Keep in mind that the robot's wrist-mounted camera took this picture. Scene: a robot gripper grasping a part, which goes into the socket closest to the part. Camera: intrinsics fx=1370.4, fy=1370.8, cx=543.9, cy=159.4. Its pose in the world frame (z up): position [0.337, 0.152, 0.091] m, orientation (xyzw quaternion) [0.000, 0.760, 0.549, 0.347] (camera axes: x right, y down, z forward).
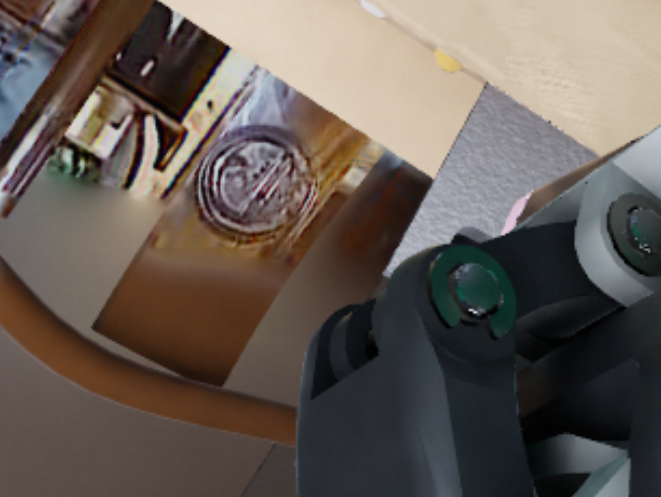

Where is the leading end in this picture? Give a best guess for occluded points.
(532, 237)
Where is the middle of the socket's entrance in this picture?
(473, 260)
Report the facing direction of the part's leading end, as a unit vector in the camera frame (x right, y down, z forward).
[-0.52, 0.24, 0.82]
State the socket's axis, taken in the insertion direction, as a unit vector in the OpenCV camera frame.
[-0.13, 0.10, 0.99]
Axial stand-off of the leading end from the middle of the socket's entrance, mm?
Unclear from nearly end-on: about 110 to 148 mm. A side view would settle it.
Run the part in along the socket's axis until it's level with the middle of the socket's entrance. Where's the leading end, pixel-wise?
(476, 260)
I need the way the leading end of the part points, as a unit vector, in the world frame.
[0.74, 0.58, 0.35]
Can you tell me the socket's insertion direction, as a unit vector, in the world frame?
[0.58, 0.82, 0.00]
